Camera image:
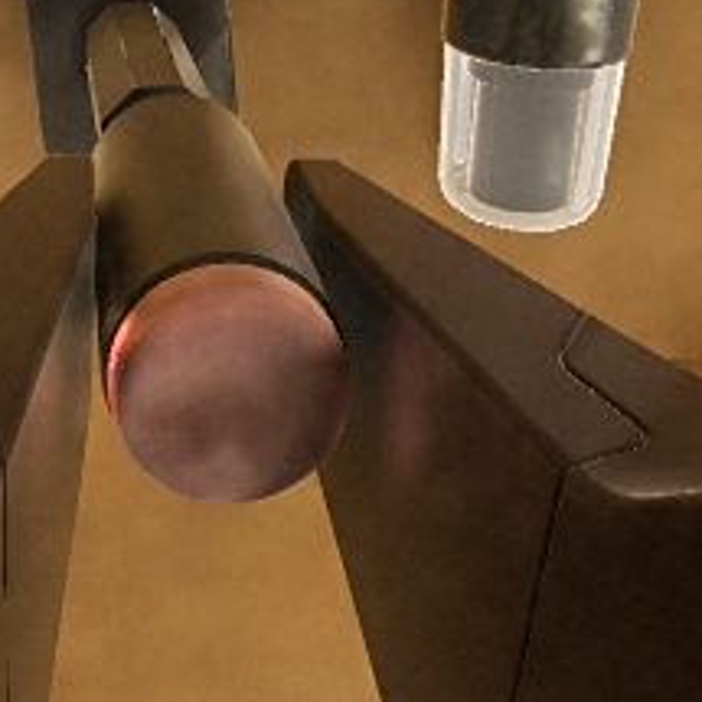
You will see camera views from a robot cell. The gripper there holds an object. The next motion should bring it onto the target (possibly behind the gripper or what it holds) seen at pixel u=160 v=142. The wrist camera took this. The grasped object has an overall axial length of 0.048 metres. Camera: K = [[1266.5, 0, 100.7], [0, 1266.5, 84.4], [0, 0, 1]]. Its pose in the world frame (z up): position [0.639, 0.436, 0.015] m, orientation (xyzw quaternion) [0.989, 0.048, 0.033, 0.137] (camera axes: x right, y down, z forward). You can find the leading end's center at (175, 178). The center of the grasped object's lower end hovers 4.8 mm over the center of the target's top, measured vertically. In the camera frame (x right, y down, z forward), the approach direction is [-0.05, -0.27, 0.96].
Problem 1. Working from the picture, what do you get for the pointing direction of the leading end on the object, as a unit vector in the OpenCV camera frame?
[-0.02, -0.22, 0.97]
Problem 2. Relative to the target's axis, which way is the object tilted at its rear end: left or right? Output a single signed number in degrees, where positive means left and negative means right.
1
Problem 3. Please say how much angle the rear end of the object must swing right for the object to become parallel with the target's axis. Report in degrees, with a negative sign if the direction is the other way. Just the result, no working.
1
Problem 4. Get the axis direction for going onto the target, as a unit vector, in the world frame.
[0.00, 0.00, -1.00]
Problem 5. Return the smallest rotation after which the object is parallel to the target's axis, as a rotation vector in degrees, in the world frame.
[3, 2, 0]
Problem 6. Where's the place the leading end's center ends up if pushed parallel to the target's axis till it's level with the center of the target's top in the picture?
(170, 162)
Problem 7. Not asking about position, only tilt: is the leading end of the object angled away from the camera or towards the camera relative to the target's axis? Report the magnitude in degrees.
3 degrees away
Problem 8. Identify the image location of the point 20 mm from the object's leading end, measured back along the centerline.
(193, 249)
